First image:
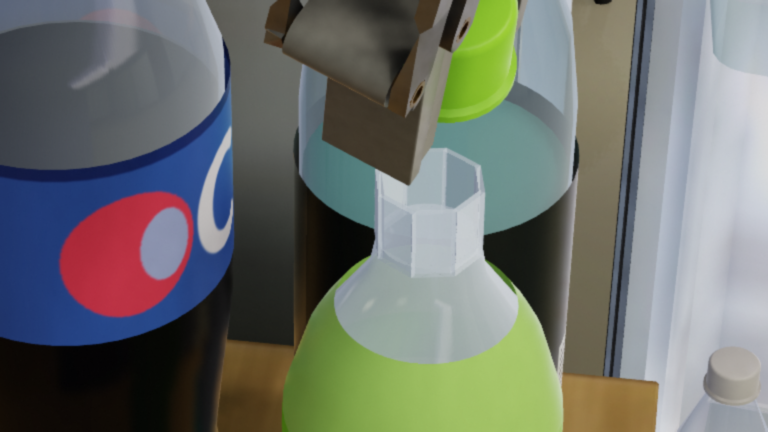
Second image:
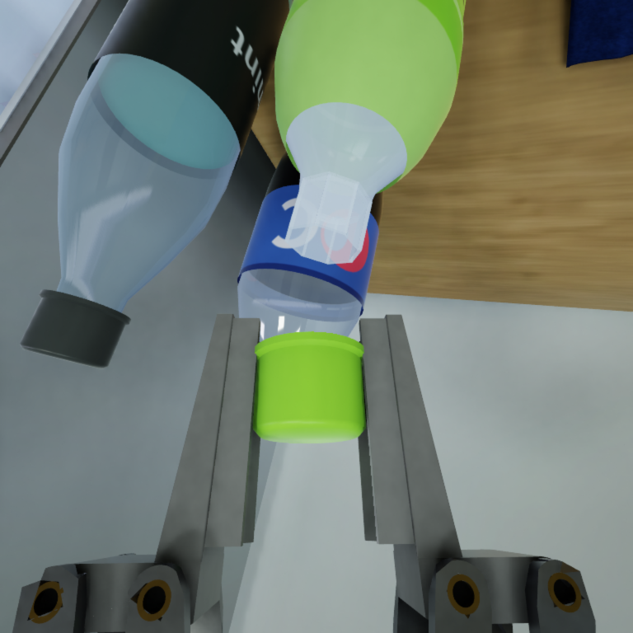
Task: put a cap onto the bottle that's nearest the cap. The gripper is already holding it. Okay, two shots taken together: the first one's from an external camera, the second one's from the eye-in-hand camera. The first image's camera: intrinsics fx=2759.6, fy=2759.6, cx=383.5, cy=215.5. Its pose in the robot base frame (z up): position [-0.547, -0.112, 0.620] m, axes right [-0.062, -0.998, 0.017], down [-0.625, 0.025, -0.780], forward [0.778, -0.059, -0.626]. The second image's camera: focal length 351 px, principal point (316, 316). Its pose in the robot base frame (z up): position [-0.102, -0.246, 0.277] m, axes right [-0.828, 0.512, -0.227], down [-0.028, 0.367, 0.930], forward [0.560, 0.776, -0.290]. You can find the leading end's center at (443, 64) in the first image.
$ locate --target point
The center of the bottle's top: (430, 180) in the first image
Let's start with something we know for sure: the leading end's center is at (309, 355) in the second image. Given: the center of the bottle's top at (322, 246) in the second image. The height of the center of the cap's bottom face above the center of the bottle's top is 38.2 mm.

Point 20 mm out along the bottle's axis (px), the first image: (432, 112)
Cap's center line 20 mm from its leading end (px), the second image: (309, 425)
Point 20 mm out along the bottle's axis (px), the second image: (308, 300)
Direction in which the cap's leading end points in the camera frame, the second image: [-0.01, -0.89, 0.46]
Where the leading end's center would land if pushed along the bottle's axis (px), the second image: (336, 242)
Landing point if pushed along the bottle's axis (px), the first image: (438, 197)

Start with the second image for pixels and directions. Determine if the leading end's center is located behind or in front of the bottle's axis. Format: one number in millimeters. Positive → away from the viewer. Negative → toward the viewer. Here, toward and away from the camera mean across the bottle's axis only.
-5

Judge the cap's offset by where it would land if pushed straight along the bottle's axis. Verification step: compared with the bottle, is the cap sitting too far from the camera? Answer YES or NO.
NO

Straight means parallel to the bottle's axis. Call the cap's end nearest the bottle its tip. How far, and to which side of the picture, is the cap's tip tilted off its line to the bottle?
13° to the left

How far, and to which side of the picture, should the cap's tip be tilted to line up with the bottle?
13° to the right

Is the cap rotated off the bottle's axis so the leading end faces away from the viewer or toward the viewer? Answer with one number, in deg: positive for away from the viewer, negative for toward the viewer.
11

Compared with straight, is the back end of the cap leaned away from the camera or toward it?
Toward the camera

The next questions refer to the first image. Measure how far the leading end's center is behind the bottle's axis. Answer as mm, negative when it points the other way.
-6

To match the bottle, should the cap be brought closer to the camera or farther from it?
Farther
